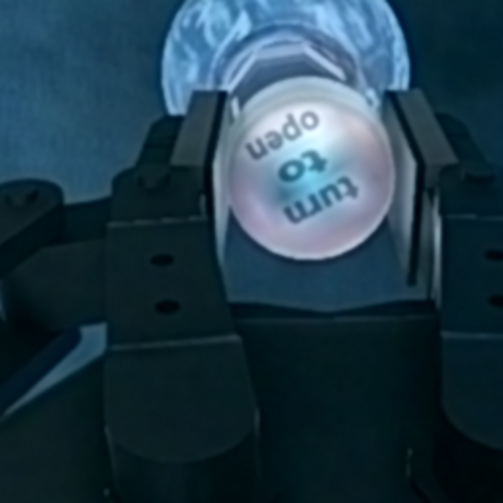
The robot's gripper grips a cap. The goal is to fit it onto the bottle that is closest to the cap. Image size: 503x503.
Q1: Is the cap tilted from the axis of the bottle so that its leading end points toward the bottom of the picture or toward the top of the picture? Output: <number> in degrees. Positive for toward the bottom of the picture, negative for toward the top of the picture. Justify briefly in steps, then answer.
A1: Leading end at (307, 157)
10 mm back along its center line: (309, 171)
If it were straight, that would be at (309, 172)
The difference has a component of 1.7 px toward the top of the picture
At about 5.36 px/mm, that's 1.7 / 5.36 = 0.3 mm
Its tail end leans asin(0.3 / 10) = 2° that way, so its leading end points toward the bottom of the picture
=> 2
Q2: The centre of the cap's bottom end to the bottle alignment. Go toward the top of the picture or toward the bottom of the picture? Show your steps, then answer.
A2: Leading end at (307, 157), bottle at (289, 116)
Gap along the axis ≈ 5.1 mm
Pushed straight on, it lands at (306, 149)
Its miss has a component of 33.5 px toward the bottom of the picture
Scale that way ≈ 4.98 px/mm
Offset = 33.5 / 4.98 = 6.7 mm
=> up
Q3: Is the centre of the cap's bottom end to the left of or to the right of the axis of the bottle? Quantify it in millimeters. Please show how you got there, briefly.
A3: Leading end at (307, 157), bottle at (289, 116)
Gap along the axis ≈ 5.1 mm
Pushed straight on, it lands at (306, 149)
Its miss has a component of 17.1 px to the right
Scale that way ≈ 5.15 px/mm
Offset = 17.1 / 5.15 = 3.3 mm
=> right, 3.3 mm
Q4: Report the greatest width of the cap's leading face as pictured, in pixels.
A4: 164 px
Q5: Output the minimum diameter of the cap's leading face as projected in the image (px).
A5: 157 px
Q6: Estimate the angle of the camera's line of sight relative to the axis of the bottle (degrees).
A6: 14°
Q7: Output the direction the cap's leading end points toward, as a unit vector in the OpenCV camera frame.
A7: [-0.01, -0.13, 0.99]
